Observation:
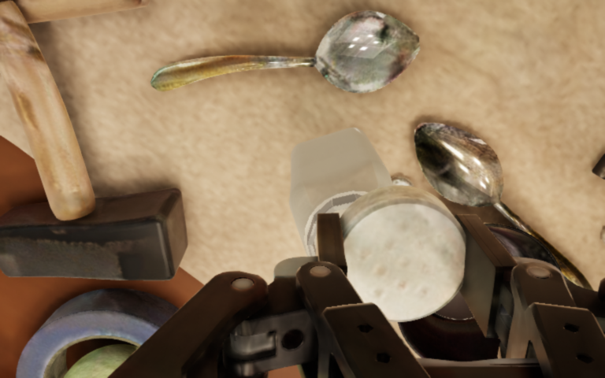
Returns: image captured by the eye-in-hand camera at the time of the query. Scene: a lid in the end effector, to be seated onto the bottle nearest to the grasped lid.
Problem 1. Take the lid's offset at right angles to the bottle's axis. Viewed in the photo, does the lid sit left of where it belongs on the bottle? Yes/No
No
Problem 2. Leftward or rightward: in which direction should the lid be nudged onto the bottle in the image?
Leftward
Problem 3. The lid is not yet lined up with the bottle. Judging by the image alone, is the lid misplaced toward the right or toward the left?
Toward the right
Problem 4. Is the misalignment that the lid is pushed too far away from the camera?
No
